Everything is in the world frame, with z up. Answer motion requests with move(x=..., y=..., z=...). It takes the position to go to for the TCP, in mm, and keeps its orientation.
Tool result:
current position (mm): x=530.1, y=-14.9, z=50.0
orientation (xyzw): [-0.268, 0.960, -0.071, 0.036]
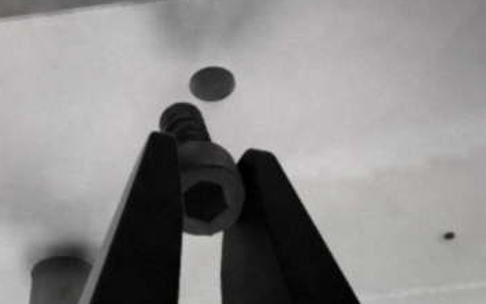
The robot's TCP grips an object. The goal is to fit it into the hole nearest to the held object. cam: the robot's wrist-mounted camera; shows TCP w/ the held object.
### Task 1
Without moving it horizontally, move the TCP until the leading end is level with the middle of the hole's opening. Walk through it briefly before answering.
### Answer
Now at x=530.1, y=-14.9, z=50.0
Move by x=0.0, y=0.0, z=-11.8
x: 530.1 + 0.0 = 530.1
y: -14.9 + 0.0 = -14.9
z: 50.0 - 11.8 = 38.2
Final answer: move(x=530.1, y=-14.9, z=38.2)

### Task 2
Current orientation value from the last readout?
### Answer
[-0.268, 0.960, -0.071, 0.036]
